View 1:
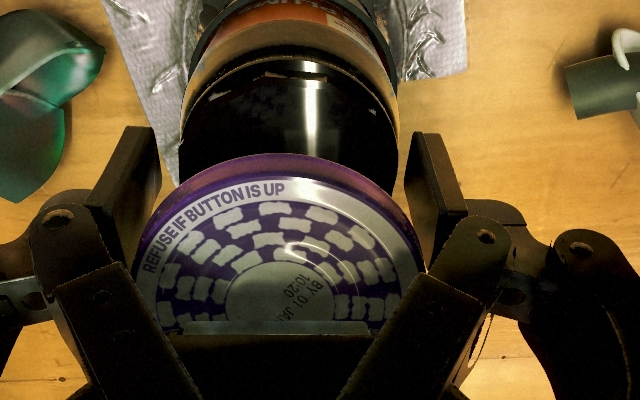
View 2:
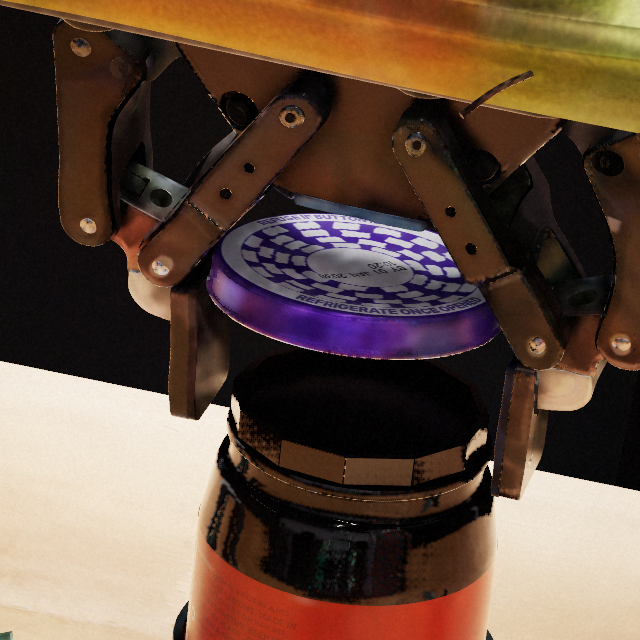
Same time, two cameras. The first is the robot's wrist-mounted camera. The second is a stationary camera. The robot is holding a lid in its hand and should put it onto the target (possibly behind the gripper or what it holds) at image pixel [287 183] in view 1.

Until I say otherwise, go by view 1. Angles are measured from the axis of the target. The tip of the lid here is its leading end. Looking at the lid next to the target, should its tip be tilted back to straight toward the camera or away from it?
Its tip should be tilted back toward the camera.
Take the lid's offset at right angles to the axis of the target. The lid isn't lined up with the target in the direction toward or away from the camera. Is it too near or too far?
Too far
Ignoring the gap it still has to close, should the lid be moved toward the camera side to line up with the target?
Yes
